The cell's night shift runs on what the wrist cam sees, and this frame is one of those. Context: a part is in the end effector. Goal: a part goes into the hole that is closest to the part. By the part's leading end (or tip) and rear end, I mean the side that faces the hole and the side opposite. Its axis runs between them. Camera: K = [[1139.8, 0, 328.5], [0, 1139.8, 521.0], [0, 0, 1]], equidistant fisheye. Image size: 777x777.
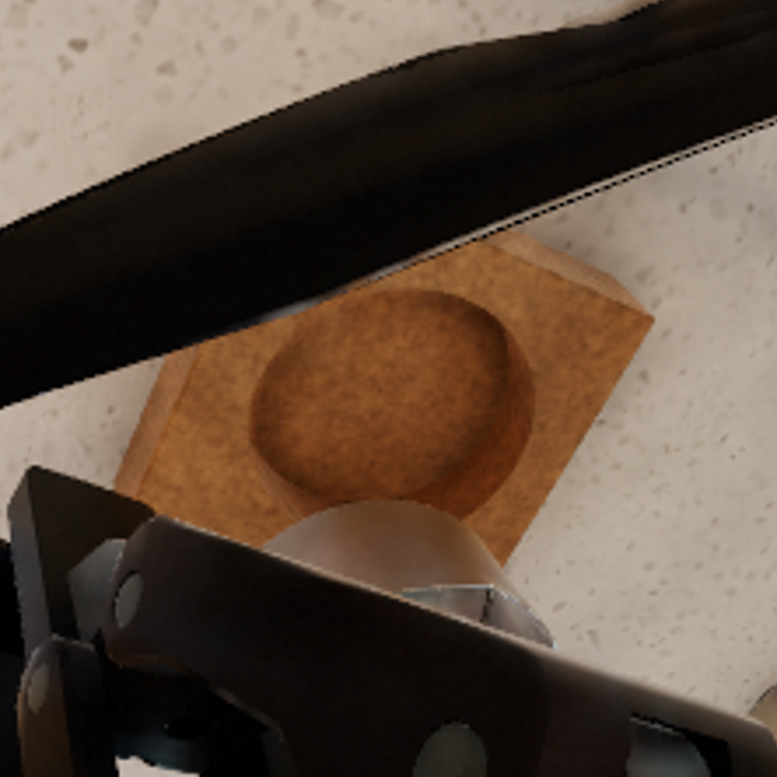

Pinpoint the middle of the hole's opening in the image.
(394, 424)

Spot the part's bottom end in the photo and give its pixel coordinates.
(358, 615)

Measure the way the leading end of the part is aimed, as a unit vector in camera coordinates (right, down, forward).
[-0.23, -0.58, 0.78]

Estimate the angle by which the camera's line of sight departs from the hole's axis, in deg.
33 deg

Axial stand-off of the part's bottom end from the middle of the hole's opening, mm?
32.1 mm

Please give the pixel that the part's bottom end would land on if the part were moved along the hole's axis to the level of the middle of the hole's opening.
(326, 514)

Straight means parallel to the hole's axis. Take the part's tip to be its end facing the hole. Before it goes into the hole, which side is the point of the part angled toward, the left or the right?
It's angled toward the left.

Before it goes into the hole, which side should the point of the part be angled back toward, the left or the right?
It should be angled back toward the right.

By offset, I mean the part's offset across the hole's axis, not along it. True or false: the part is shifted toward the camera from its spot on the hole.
False

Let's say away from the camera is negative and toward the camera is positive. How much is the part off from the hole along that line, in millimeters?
-14.3 mm
